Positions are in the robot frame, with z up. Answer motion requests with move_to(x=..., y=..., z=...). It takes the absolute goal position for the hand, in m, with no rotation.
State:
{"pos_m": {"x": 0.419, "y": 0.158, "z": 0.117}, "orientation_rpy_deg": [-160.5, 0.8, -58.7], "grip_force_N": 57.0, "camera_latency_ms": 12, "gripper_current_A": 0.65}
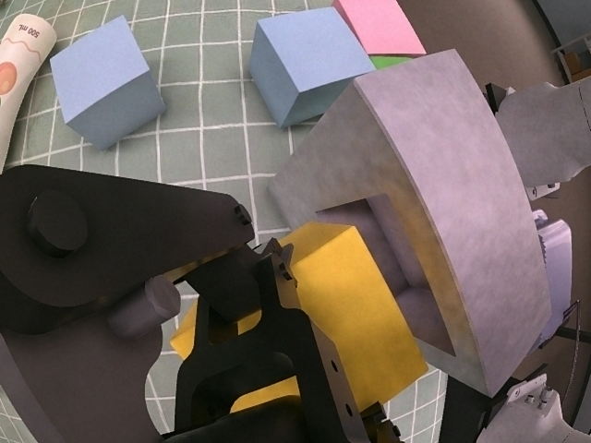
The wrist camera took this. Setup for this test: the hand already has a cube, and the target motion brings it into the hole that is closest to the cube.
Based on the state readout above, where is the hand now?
{"x": 0.419, "y": 0.158, "z": 0.117}

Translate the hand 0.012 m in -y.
move_to(x=0.419, y=0.146, z=0.117)
